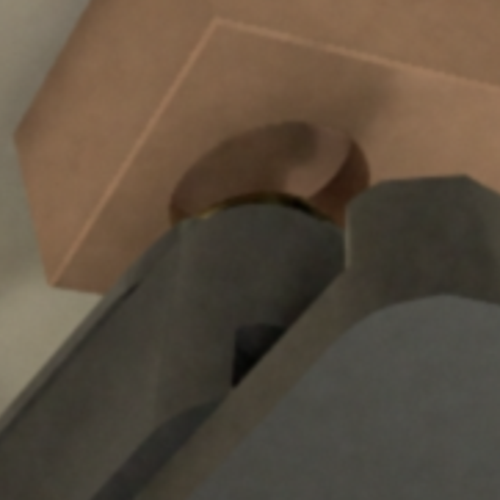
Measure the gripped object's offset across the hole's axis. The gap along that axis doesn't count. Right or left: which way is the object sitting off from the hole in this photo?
left
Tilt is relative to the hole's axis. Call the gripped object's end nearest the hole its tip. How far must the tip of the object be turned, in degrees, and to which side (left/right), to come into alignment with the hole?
3 degrees, right
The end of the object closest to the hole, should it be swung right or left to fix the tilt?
It should be swung right.
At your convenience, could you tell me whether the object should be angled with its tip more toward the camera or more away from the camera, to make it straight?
Toward
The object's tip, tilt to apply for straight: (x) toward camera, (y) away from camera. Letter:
x
